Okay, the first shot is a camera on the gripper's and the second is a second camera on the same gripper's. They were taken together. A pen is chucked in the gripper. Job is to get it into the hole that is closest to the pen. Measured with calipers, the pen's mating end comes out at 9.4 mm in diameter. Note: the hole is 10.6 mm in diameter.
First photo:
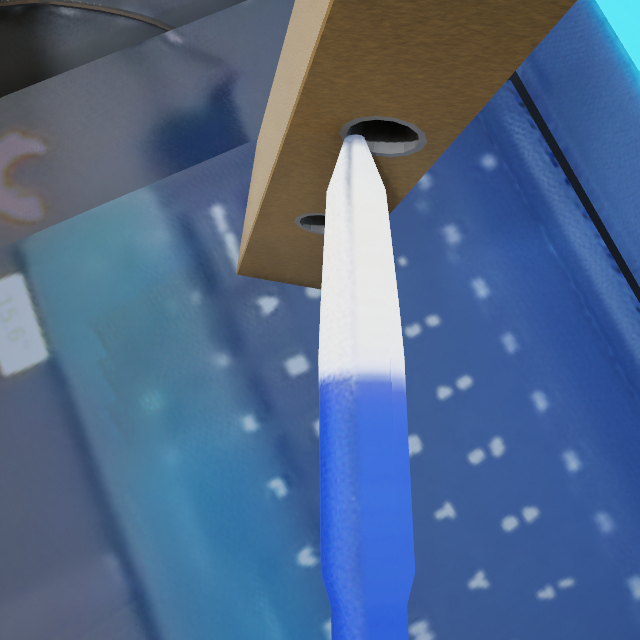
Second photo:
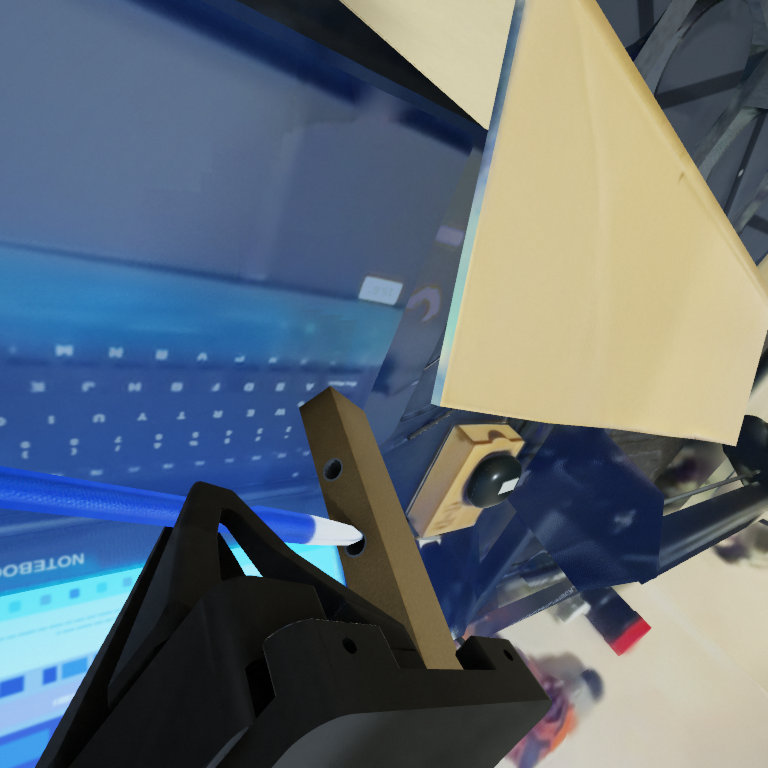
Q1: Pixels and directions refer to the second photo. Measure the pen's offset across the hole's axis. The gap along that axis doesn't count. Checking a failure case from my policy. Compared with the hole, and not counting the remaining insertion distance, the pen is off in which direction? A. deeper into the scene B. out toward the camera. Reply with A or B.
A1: B
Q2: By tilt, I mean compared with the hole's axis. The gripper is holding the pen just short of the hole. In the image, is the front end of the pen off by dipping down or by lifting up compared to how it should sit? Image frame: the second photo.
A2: up
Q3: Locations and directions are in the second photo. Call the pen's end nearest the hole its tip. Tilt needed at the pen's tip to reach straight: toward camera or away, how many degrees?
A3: Away, 4°
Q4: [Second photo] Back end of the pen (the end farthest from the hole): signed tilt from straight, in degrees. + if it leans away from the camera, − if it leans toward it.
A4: 4°
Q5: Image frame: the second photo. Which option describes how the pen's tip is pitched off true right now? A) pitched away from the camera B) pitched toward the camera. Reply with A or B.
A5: B
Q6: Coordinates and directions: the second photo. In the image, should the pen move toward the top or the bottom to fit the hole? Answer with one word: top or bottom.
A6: bottom
